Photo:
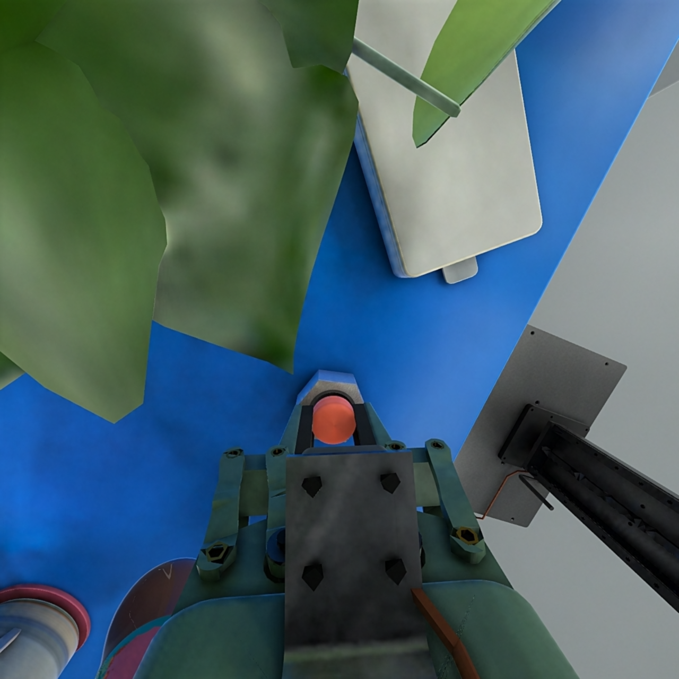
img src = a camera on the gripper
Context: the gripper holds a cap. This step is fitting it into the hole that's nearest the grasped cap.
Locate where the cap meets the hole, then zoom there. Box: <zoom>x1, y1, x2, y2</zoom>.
<zoom>270, 350, 370, 450</zoom>
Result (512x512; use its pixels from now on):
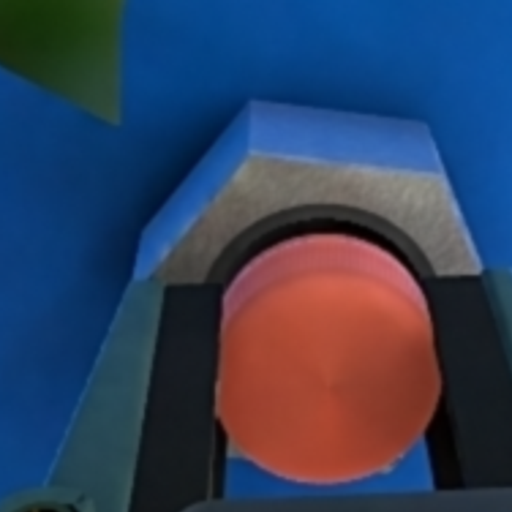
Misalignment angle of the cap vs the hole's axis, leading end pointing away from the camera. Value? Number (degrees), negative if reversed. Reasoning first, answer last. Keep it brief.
If it were straight, the cap would be seen about 28° from end-on
It's seen about 27° from end-on
Its rear end leans 28 - 27 = 1° toward the camera, so its leading end points away from the camera
Answer: 1
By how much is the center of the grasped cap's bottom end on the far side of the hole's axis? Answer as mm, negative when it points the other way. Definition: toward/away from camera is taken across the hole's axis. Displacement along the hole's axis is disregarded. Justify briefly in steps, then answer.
Leading end at (322, 328), hole at (320, 318)
Gap along the axis ≈ 11.3 mm
Pushed straight in, it lands at (318, 288)
Its miss has a component of 30.2 px toward the camera
Scale that way ≈ 6.62 px/mm
Offset = 30.2 / 6.62 = 4.6 mm
Answer: -4.6
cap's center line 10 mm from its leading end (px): (326, 366)
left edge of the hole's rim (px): (213, 329)
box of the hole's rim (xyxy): [213, 219, 427, 415]
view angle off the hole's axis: 28°
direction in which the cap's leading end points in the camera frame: [-0.08, -0.20, 0.98]
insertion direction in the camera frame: [-0.06, -0.22, 0.97]
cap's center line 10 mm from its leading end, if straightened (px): (325, 368)
